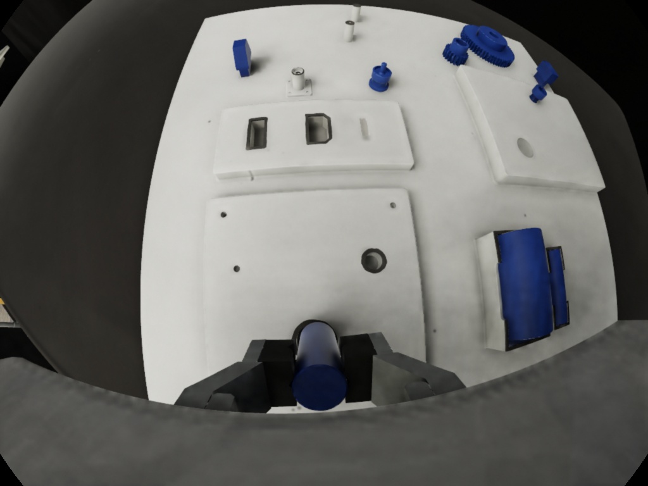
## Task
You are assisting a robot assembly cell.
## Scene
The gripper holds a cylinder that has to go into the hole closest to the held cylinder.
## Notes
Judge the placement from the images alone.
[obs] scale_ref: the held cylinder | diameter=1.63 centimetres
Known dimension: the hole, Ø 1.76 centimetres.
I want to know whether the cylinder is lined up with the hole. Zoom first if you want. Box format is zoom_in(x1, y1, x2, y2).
zoom_in(250, 300, 370, 420)
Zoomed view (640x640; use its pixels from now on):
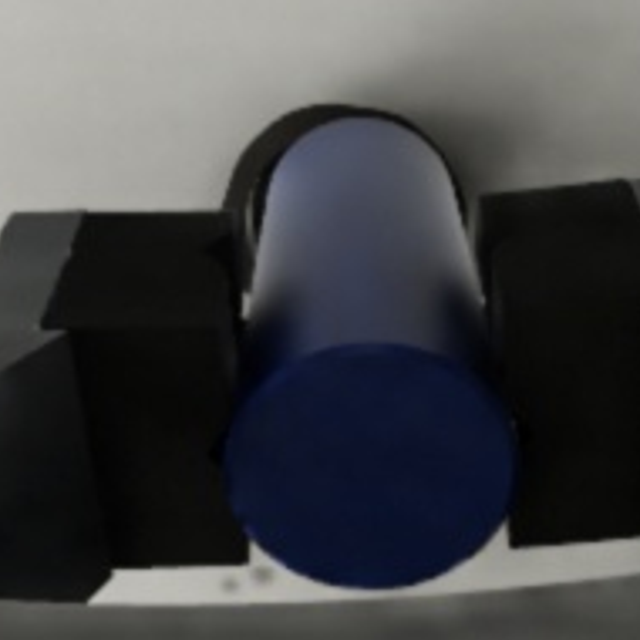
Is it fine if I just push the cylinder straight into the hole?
No. Swing the cylinder's back end 10° toward the top of the picture, pivoting on its leading end. Move the cylinder 1.4 mm to the left and 2.3 mm toward the bottom of the picture. Then push it straight in.
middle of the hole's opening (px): [344, 225]
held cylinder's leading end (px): [360, 204]
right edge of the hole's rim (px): [444, 224]
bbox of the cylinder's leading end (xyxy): [268, 116, 452, 288]
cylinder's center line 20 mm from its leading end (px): [364, 285]
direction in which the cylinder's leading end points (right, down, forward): [-0.04, 0.04, 1.00]
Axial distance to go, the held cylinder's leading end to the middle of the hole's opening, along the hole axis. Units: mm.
Can't tell exactly when looking along the axis: probably 0 to 9 mm. A look from the side would settle it.
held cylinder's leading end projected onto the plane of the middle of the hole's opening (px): [360, 200]
